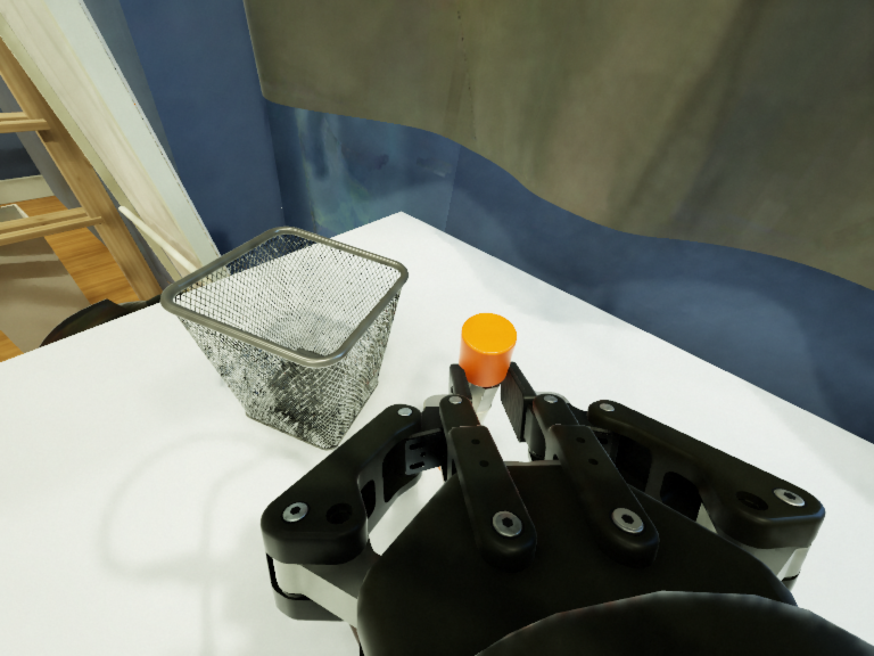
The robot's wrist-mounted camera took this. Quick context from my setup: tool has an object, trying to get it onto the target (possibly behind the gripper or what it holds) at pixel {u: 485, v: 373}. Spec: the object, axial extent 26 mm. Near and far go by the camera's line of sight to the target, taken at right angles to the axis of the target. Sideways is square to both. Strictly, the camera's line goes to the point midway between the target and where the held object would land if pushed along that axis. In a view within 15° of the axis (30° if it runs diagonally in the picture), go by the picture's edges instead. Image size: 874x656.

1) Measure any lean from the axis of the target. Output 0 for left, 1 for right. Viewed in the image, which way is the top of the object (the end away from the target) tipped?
0
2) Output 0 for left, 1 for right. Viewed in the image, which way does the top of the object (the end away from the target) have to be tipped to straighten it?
1
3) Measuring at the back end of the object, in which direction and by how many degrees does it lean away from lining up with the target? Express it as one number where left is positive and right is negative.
+6°
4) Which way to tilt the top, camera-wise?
Away from the camera.
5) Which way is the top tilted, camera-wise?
Toward the camera.
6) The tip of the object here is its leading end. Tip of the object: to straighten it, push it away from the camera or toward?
Toward
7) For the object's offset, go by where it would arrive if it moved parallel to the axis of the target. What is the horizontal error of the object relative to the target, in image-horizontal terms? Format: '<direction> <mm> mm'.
left 2.3 mm
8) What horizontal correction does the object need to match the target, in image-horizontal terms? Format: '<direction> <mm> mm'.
right 2.3 mm
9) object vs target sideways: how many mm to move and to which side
2.3 mm, right
